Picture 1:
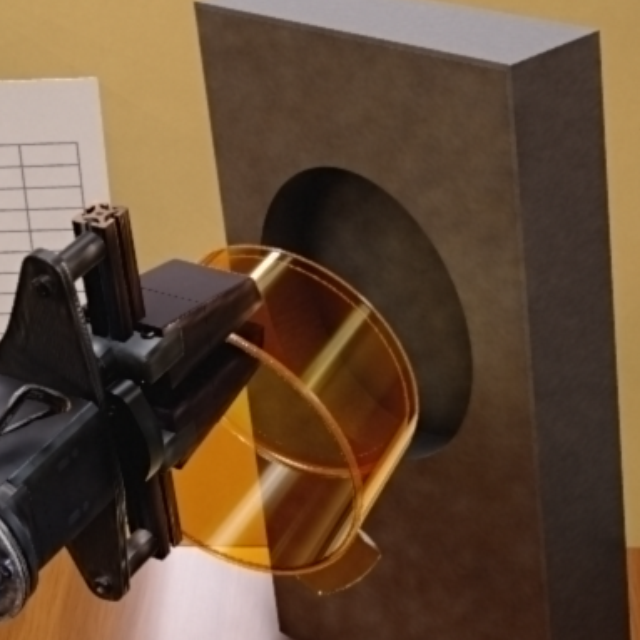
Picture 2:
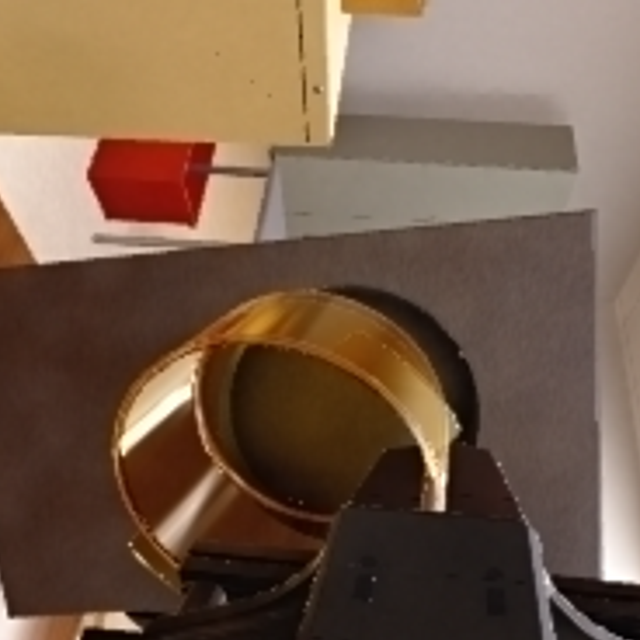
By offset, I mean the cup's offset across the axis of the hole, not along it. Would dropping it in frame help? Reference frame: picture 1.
No
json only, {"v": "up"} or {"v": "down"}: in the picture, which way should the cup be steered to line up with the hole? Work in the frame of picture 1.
{"v": "up"}
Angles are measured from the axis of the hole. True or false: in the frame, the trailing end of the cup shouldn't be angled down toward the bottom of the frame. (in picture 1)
True
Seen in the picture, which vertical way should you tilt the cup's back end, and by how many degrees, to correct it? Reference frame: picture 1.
Up, 19°
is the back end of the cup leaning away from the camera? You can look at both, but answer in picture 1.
no
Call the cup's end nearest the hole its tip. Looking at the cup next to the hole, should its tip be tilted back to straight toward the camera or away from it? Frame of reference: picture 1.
Its tip should be tilted back toward the camera.
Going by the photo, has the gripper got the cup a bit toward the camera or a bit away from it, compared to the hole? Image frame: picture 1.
A bit away from the camera, 8.9 mm.
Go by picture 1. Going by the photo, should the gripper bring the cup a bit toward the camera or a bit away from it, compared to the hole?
A bit toward the camera, 8.9 mm.
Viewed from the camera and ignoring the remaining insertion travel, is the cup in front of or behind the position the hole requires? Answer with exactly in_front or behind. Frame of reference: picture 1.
behind
